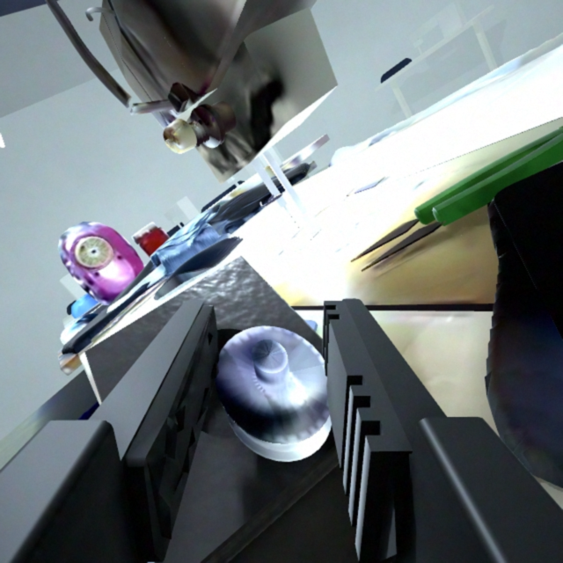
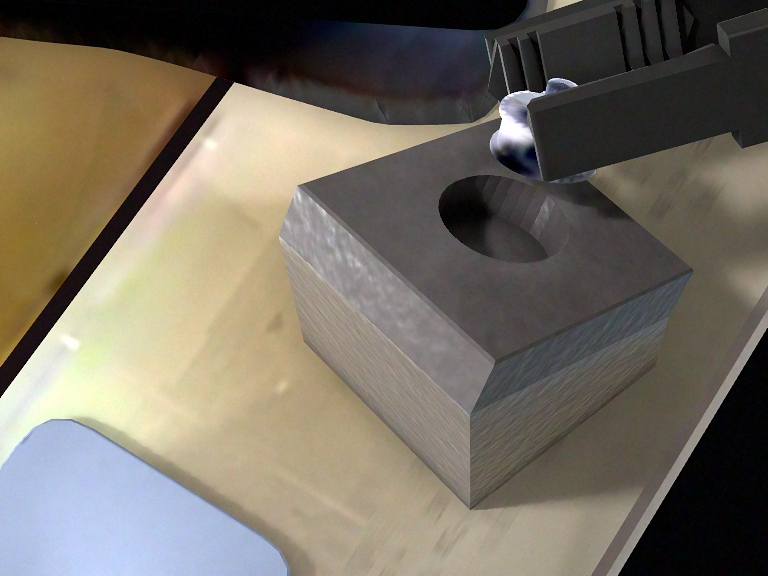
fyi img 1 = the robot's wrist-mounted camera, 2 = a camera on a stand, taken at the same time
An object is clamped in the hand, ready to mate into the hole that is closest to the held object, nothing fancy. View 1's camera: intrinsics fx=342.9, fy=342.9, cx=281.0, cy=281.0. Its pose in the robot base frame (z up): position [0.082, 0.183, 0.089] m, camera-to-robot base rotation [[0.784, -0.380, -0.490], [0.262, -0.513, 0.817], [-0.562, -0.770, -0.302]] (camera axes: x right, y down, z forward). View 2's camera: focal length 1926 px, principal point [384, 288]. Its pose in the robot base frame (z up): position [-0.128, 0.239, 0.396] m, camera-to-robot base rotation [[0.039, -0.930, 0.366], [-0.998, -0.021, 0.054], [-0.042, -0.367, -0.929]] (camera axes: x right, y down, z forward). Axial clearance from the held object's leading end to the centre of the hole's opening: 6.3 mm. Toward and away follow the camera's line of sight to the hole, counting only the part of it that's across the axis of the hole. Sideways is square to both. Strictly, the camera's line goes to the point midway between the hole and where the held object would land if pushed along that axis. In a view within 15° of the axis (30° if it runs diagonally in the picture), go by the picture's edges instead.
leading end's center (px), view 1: [276, 399]
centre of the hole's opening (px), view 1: [225, 376]
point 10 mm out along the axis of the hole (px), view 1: [212, 357]
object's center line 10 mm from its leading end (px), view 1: [275, 377]
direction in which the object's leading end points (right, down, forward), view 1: [0.02, 0.67, 0.74]
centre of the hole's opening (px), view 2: [504, 217]
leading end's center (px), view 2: [543, 155]
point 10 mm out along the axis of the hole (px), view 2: [523, 177]
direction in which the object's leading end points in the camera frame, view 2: [-0.26, 0.83, 0.49]
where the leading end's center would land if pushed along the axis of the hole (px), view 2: [532, 180]
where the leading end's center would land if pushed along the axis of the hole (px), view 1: [281, 410]
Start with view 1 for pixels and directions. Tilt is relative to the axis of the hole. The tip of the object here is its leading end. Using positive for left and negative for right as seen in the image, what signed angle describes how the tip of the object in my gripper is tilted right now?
8°
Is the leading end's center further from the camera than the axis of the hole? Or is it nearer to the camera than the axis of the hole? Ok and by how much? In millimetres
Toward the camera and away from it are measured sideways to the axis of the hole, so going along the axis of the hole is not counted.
15 mm nearer
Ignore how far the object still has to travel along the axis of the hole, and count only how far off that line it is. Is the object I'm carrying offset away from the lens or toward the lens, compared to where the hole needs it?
It's offset toward the lens.
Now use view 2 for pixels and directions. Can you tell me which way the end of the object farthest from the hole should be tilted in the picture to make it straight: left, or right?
Right
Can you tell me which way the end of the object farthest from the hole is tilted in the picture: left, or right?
Left
